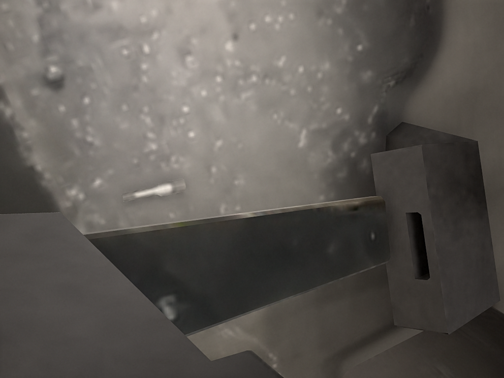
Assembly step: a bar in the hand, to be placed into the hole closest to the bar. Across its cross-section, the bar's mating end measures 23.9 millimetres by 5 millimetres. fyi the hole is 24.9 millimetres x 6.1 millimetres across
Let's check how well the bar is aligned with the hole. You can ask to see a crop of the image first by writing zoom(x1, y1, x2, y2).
zoom(190, 88, 480, 378)
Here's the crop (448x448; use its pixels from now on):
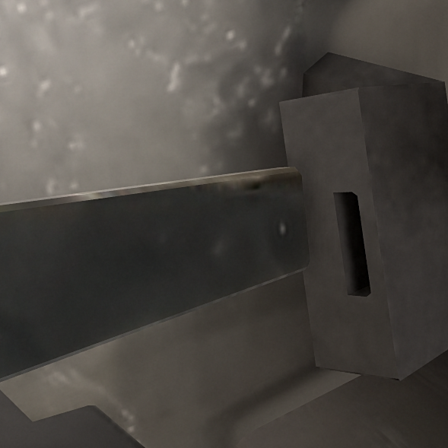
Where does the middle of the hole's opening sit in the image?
[352, 244]
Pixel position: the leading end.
[298, 216]
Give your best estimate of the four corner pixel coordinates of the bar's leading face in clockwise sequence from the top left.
[283, 167], [303, 166], [313, 265], [294, 264]
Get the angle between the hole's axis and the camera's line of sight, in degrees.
31°
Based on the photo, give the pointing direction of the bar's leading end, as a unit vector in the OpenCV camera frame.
[0.75, -0.09, 0.65]
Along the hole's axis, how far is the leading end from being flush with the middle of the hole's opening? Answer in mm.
15.5 mm
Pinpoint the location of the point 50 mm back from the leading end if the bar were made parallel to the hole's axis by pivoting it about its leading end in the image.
[141, 259]
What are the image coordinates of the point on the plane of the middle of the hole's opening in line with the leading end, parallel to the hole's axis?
[334, 206]
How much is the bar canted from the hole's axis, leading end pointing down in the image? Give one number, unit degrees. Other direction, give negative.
1
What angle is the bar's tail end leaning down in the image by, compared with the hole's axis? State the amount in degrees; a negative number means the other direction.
-1
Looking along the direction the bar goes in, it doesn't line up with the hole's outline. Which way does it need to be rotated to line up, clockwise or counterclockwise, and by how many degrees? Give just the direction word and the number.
counterclockwise 2
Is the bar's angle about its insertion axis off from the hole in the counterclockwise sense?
No.
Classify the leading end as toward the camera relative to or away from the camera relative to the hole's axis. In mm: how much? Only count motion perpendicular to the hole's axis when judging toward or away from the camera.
away, 0.8 mm
